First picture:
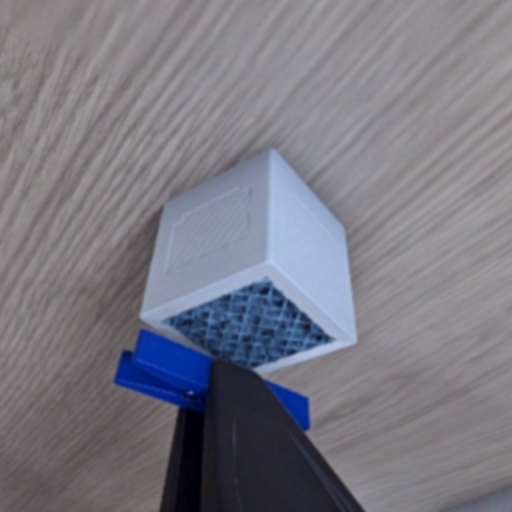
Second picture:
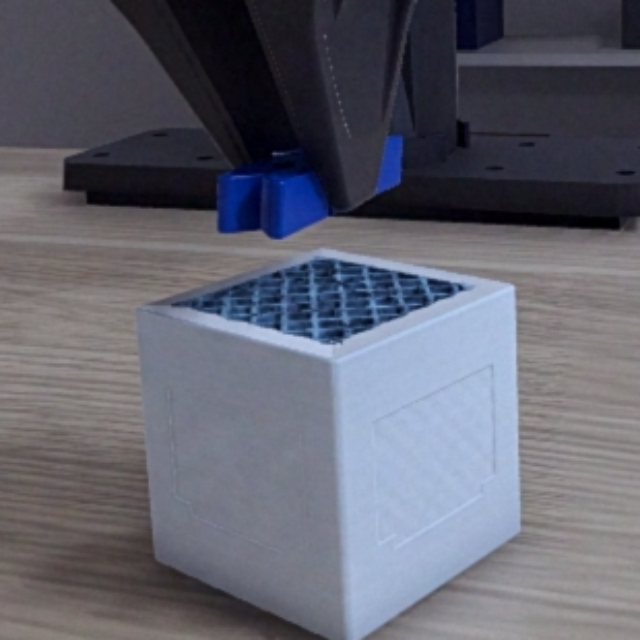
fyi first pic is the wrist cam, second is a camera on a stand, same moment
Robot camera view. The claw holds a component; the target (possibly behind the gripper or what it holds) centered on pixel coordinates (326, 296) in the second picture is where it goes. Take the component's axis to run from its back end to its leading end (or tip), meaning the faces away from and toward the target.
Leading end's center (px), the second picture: (317, 207)
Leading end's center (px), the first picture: (220, 373)
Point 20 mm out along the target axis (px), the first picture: (246, 411)
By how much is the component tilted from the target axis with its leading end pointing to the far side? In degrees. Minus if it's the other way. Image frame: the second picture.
-1
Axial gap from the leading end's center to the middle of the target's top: 11.6 mm
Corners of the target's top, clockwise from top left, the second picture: (128, 308), (321, 247), (520, 284), (333, 362)
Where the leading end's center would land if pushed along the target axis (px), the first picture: (224, 328)
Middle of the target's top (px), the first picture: (250, 330)
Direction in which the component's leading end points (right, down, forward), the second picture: [-0.04, 0.98, 0.17]
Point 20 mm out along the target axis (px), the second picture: (319, 158)
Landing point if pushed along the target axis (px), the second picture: (321, 284)
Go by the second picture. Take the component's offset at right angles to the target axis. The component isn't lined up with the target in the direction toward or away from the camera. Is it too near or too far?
Too far
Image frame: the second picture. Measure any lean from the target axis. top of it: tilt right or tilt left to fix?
left
